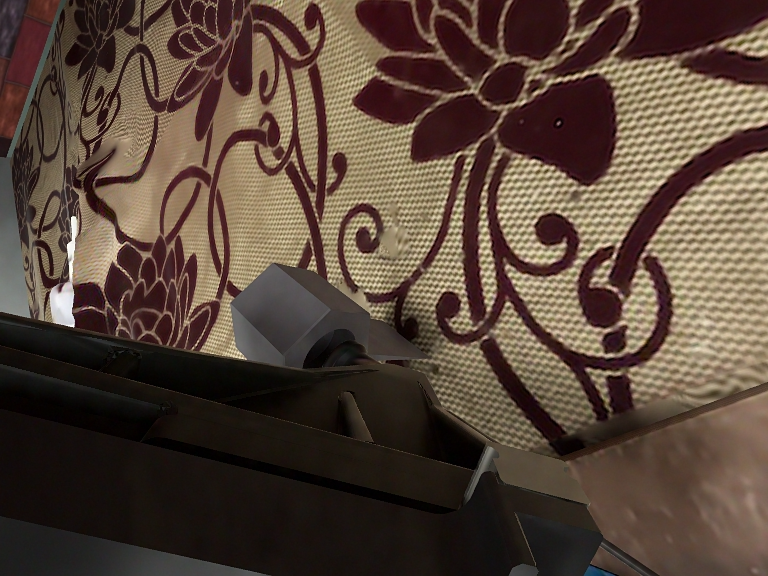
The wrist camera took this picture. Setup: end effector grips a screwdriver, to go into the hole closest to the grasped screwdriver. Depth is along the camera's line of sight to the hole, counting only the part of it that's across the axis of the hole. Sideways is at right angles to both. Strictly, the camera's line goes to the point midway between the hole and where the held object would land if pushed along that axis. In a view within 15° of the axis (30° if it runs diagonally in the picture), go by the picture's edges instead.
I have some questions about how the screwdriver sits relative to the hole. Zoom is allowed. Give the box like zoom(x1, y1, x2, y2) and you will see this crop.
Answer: zoom(260, 310, 380, 430)
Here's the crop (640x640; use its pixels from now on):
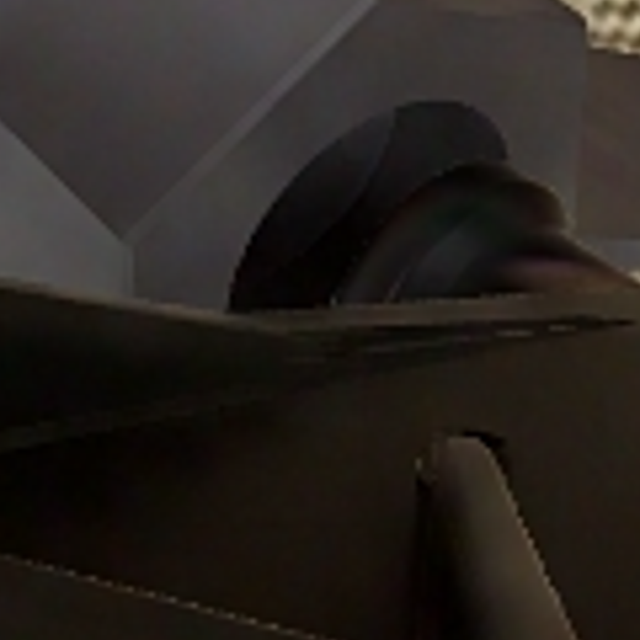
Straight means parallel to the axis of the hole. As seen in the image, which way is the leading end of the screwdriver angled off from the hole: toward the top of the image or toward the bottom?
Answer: bottom
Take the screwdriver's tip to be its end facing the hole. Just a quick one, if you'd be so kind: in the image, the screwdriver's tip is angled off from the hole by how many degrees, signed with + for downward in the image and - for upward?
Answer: +7°
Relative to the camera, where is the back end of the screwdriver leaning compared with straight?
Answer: Away from the camera
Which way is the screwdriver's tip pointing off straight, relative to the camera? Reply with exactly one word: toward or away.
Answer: toward
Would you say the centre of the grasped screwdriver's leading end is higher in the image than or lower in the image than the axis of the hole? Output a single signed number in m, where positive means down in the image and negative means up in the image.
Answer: -0.0005
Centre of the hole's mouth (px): (373, 251)
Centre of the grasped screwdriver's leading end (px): (423, 285)
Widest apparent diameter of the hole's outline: 356 px
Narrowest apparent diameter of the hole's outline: 204 px
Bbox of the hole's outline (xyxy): [226, 100, 508, 398]
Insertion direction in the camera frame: [-0.67, -0.46, 0.58]
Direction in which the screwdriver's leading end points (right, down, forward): [-0.76, -0.40, 0.51]
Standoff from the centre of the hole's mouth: 0.0047 m
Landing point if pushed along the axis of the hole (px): (376, 243)
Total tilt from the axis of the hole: 7°
